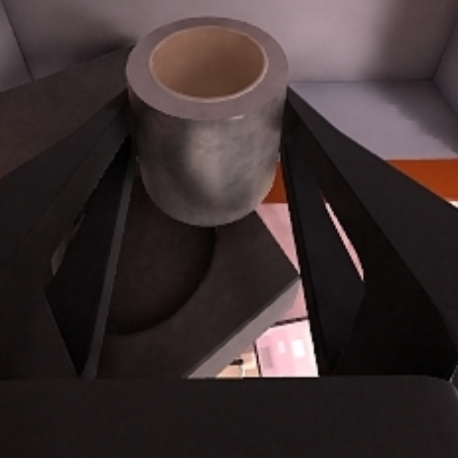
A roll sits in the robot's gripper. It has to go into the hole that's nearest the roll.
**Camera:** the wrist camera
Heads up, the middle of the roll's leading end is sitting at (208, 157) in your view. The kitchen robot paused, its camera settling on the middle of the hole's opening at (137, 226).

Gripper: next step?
Swing the roll's back end 3° toward the viewer, pivoting on its leading end. Move the roll 25.5 mm to the left and 11.0 mm toward the viewer. Then guide it straight in.
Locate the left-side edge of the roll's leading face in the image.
(140, 169)
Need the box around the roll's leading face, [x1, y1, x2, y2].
[141, 107, 276, 227]
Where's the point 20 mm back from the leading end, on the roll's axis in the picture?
(208, 115)
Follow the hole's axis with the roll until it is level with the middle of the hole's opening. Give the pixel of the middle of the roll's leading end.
(209, 179)
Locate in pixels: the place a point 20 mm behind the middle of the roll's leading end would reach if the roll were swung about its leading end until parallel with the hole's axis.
(208, 118)
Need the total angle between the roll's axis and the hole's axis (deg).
3
